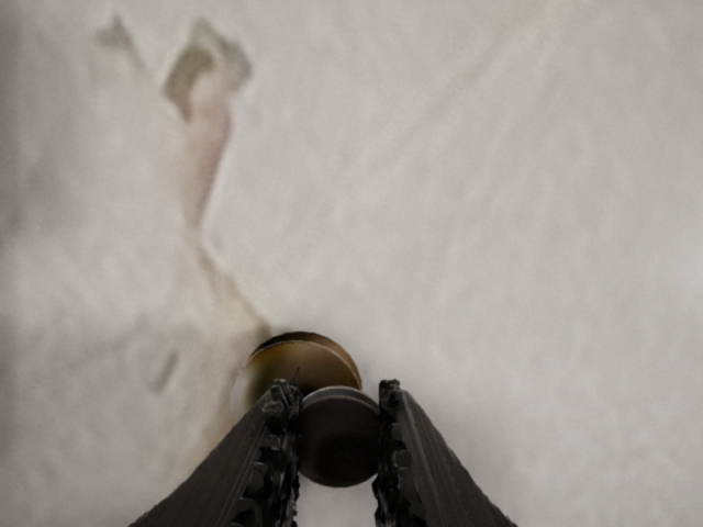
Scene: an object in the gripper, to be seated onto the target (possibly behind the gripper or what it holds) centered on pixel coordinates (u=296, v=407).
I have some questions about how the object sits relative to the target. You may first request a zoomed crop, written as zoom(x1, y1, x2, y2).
zoom(220, 177, 570, 527)
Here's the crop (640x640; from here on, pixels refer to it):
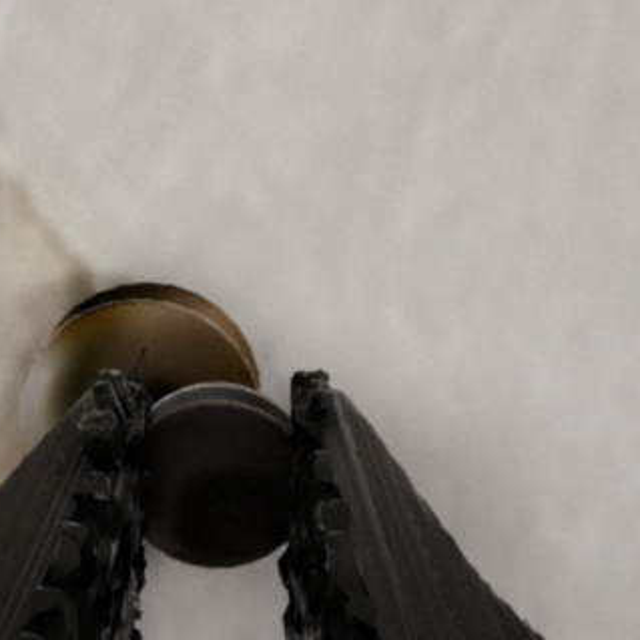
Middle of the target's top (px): [140, 420]
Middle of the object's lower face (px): [217, 463]
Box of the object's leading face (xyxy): [126, 381, 308, 541]
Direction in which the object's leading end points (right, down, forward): [0.01, -0.28, 0.96]
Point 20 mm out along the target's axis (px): [117, 508]
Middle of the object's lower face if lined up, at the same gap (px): [136, 437]
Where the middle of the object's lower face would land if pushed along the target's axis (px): [218, 445]
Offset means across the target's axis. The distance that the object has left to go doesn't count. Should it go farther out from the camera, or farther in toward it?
Farther in toward the camera, 1.3 mm.
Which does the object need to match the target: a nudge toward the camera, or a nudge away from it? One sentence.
It needs a nudge toward the camera.
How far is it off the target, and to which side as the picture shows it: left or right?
7.8 mm to the right
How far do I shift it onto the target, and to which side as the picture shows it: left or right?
7.8 mm to the left
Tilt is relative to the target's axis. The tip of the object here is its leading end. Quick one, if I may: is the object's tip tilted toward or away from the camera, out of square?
Toward
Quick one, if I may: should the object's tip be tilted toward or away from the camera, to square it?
Away
